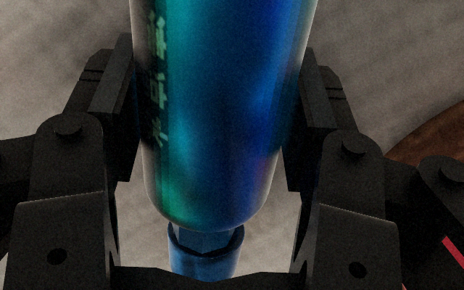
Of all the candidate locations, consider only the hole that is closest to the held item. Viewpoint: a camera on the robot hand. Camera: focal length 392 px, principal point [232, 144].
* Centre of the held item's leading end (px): [204, 225]
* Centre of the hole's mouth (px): [206, 227]
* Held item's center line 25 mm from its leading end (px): [207, 180]
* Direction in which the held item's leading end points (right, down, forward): [-0.10, 0.72, 0.68]
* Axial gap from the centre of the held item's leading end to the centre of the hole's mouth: 3.4 mm
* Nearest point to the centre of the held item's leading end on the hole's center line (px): [207, 221]
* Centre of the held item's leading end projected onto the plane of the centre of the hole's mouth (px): [203, 232]
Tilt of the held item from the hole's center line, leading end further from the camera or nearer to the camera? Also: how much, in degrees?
11° further
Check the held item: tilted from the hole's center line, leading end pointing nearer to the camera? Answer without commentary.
No
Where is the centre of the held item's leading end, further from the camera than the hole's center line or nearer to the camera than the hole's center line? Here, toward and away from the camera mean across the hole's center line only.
Nearer
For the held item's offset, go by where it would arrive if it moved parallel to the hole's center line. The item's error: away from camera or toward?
Toward the camera.
